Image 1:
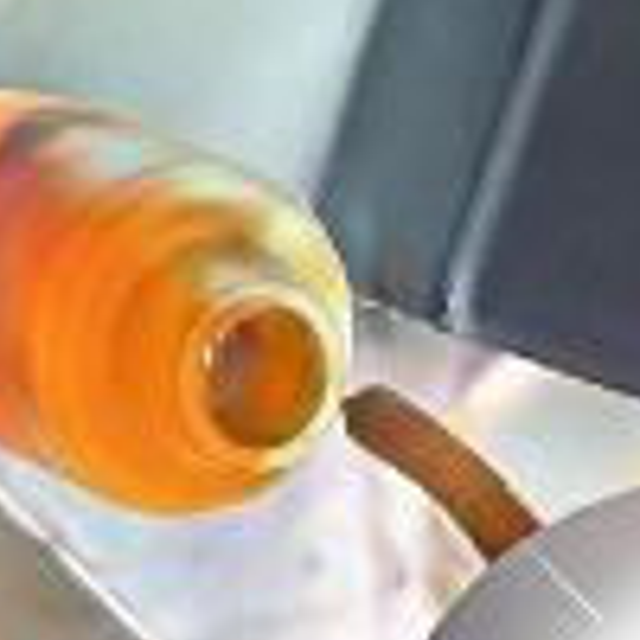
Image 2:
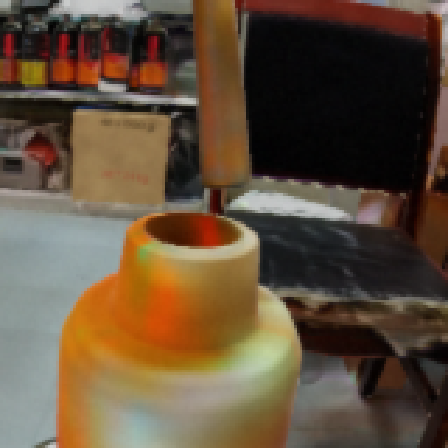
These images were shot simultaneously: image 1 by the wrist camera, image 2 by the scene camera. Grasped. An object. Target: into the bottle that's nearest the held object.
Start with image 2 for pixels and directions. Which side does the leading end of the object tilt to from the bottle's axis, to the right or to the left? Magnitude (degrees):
right, 11.6°

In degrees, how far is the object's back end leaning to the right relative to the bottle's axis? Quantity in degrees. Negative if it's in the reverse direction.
-11.6

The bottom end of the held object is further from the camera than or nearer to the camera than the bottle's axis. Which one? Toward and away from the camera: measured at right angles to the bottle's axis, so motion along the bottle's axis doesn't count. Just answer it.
nearer

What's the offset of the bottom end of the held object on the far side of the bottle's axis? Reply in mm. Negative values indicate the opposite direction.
-7

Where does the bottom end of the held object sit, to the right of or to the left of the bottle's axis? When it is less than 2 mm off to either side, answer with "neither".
right

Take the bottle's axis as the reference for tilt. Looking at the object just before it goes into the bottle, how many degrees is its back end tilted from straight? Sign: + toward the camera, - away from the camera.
-10.8°

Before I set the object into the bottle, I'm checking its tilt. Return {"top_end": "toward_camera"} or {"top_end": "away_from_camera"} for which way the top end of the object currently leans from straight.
{"top_end": "away_from_camera"}

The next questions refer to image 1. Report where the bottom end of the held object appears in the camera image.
[372, 415]

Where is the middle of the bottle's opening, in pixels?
[267, 379]

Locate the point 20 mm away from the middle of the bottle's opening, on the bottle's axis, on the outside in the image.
[353, 419]

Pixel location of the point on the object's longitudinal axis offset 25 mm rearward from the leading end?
[430, 475]

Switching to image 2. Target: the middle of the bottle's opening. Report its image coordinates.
[193, 229]

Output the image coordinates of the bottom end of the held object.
[227, 189]

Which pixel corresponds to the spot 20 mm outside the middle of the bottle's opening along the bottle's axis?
[204, 99]

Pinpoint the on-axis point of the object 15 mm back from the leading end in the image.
[215, 78]

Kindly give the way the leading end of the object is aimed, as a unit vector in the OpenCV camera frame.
[0.12, 0.97, 0.19]

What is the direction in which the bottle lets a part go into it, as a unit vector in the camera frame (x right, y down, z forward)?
[-0.06, 0.92, 0.39]

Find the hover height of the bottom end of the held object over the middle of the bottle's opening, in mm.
9 mm

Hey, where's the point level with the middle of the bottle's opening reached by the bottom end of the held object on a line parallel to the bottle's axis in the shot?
[219, 251]

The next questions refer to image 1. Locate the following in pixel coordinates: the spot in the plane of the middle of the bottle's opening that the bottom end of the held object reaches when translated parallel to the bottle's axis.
[333, 397]
